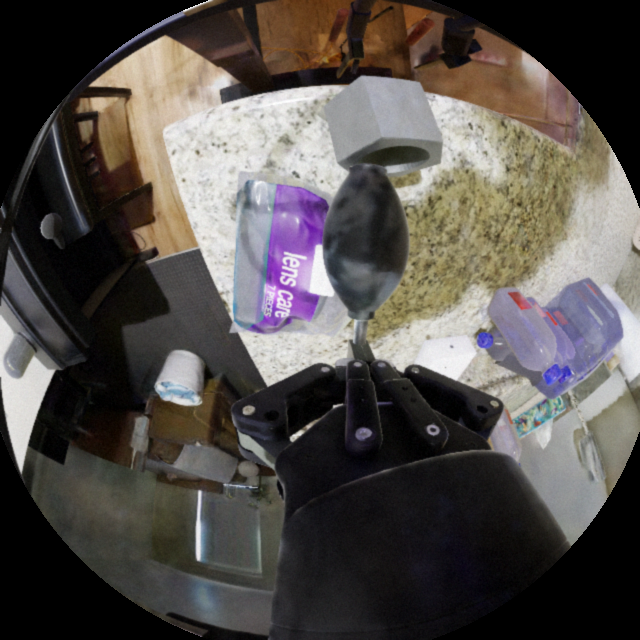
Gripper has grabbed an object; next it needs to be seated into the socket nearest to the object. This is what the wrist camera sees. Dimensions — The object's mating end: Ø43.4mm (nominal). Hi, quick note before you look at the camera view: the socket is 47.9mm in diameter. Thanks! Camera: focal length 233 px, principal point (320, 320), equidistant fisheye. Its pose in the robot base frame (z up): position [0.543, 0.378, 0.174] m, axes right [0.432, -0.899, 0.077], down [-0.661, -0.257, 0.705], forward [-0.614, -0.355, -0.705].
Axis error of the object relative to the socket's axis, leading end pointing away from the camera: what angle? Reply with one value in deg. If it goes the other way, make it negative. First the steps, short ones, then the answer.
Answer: If it were straight, the object would be seen about 70° from end-on
It's seen about 73° from end-on
Its rear end leans 73 - 70 = 3° farther from the camera, so its leading end points closer to the camera
Final answer: -3
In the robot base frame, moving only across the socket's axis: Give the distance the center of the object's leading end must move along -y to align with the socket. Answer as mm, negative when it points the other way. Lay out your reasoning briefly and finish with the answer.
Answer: Move right ≈ 17.3 mm, along [0.67, -0.69, 0.27]
Move farther from the camera ≈ 7.4 mm, along [-0.22, -0.53, -0.82]
y: 17.3 × -0.69 + 7.4 × -0.53 = -15.9 mm
Final answer: 15.9
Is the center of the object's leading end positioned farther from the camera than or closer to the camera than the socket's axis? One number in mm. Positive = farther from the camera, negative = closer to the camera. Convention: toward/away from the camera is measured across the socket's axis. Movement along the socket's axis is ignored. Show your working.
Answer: Leading end at (367, 168), socket at (393, 161)
Gap along the axis ≈ 5.1 mm
Pushed straight in, it lands at (365, 161)
Its miss has a component of 4.1 px closer to the camera
Scale that way ≈ 0.56 px/mm
Offset = 4.1 / 0.56 = 7.3 mm
Final answer: -7.3
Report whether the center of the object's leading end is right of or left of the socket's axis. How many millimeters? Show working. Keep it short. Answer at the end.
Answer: Leading end at (367, 168), socket at (393, 161)
Gap along the axis ≈ 5.1 mm
Pushed straight in, it lands at (365, 161)
Its miss has a component of 27.2 px left
Scale that way ≈ 1.57 px/mm
Offset = 27.2 / 1.57 = 17.3 mm
Final answer: 17.3 mm left
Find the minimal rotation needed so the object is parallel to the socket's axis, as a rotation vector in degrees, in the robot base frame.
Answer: [1, 7, 9]
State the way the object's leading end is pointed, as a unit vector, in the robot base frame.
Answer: [0.83, 0.35, -0.42]
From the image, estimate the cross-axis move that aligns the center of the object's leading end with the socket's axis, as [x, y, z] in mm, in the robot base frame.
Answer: [10.0, -16.0, -1.4]
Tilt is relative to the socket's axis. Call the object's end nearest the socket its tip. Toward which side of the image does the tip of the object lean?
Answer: Right
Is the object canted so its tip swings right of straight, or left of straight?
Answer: Right
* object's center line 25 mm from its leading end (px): (367, 206)
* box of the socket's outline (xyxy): [357, 145, 429, 173]
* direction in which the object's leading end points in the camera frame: [0.01, -0.94, -0.34]
